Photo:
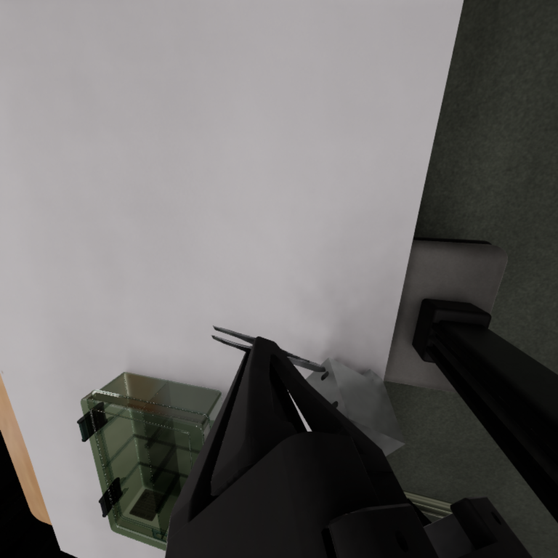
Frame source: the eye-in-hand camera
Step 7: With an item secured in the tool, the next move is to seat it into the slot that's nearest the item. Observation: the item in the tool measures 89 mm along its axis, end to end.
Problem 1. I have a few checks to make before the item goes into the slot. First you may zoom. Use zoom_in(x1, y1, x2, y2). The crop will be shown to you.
zoom_in(260, 310, 360, 410)
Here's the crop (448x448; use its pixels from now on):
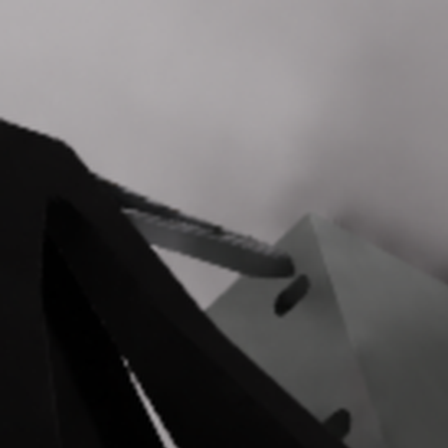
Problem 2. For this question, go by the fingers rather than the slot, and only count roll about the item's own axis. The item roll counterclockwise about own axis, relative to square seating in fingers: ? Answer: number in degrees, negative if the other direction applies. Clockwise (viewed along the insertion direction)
-12
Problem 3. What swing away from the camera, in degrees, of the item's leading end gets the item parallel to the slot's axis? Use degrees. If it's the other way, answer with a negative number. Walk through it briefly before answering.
If it were straight, the item would be seen about 52° from end-on
It's seen about 46° from end-on
Its rear end leans 52 - 46 = 6° closer to the camera, so its leading end points farther from the camera
So: -6
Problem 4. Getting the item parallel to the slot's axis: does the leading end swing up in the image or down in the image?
down
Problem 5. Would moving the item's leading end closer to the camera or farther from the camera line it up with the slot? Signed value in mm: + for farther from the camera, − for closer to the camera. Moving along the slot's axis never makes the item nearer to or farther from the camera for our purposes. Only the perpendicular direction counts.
-0.8
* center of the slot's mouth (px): [291, 295]
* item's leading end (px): [291, 271]
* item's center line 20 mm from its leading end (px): [199, 239]
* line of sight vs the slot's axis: 52 degrees
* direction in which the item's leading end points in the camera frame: [0.80, 0.42, 0.42]
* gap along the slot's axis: 1.0 mm
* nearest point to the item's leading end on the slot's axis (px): [286, 293]
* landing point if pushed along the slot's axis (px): [296, 273]
